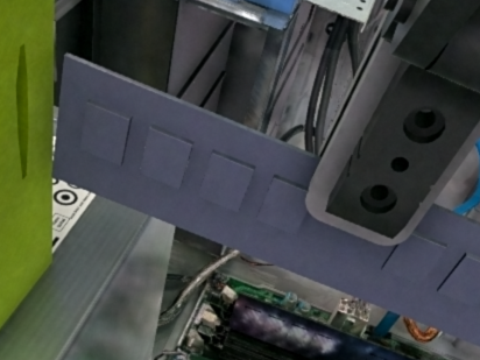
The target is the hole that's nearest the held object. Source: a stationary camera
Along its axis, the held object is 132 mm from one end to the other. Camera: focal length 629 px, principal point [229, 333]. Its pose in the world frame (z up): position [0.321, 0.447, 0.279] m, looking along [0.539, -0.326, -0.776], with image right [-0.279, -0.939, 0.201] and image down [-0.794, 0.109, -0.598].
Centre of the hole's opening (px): [22, 117]
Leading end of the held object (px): [58, 119]
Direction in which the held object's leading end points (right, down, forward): [-0.93, -0.36, -0.06]
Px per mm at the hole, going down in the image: 5.0
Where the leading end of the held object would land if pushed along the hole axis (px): [34, 110]
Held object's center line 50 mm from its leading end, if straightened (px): [279, 202]
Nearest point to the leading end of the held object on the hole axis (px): [48, 126]

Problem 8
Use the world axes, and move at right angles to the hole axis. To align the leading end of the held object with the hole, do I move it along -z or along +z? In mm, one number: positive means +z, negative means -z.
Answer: +1

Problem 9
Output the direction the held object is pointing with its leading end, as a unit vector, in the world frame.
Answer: [0.52, 0.85, 0.08]

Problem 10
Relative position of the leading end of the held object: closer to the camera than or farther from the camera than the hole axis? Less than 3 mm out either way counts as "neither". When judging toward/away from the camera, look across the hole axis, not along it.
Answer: Farther

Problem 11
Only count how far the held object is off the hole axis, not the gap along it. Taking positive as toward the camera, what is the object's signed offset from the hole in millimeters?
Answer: -4 mm

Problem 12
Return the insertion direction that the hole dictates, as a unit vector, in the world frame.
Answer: [0.56, 0.83, 0.00]

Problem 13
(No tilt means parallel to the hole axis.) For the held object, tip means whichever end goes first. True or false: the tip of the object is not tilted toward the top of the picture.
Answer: False

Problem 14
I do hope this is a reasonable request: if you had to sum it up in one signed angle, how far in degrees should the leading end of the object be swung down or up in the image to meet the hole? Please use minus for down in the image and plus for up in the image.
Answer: -2°

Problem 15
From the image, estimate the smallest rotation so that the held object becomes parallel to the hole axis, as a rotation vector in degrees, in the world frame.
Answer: [-4, 3, -3]

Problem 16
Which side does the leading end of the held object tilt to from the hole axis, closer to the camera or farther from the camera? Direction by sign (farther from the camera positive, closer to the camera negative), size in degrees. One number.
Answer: -5

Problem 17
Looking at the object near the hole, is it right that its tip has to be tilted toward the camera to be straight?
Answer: No
